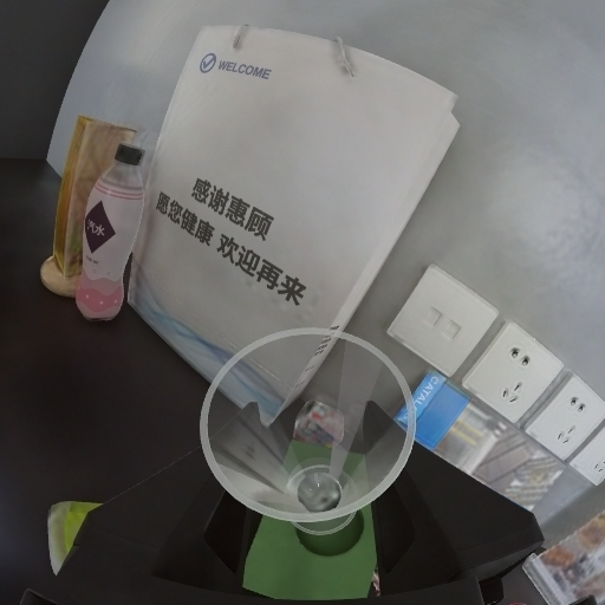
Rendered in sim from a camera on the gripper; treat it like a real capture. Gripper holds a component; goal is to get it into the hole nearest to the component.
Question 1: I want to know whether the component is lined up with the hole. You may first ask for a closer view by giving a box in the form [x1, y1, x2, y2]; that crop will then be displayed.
[170, 260, 480, 570]
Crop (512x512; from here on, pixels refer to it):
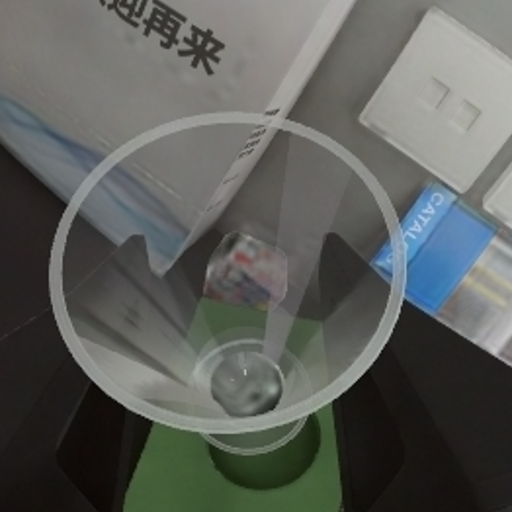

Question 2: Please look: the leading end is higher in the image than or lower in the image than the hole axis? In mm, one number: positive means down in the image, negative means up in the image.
-12

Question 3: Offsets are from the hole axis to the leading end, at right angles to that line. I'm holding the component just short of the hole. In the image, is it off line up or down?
up

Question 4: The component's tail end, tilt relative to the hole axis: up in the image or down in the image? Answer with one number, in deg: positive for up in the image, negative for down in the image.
-4

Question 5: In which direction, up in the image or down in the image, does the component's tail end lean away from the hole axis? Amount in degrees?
down, 4°

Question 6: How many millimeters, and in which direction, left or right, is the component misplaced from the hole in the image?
5 mm, left

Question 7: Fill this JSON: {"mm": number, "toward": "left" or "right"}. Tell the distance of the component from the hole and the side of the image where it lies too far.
{"mm": 5, "toward": "left"}

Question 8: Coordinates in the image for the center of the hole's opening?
[262, 436]

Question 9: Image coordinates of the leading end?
[248, 396]

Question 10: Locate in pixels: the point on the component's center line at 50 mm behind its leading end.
[244, 373]

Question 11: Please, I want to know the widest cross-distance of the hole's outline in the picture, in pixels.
117 px

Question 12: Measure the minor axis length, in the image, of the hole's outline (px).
104 px

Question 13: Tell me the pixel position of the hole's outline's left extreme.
[204, 438]

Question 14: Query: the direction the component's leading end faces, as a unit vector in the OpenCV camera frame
[0.08, 0.72, 0.69]

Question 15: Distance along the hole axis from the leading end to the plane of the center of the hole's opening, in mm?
Can't tell exactly from nearly end-on: about 29 to 53 mm. A look from the side would settle it.

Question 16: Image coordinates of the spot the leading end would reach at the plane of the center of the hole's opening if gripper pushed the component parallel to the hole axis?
[250, 411]
